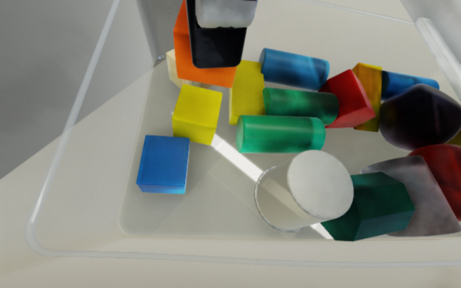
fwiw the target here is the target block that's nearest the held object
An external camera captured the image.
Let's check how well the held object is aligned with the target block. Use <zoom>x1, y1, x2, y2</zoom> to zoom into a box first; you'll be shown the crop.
<zoom>130, 30, 250, 150</zoom>
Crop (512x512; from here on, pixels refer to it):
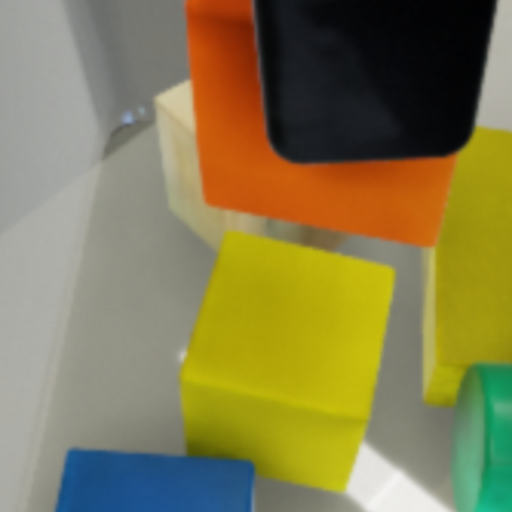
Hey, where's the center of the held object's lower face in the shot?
(335, 150)
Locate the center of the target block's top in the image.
(294, 317)
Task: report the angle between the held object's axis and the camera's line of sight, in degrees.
46°
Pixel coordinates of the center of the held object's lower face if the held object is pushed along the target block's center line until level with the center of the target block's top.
(322, 279)
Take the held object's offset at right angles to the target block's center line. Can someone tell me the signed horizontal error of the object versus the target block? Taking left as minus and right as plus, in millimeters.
+4.1 mm
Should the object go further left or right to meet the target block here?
left
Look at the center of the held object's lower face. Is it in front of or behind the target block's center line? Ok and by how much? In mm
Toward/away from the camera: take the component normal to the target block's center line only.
behind, 8.1 mm
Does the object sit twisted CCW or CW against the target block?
It sits twisted 3° CCW.
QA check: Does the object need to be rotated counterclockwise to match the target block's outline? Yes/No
No
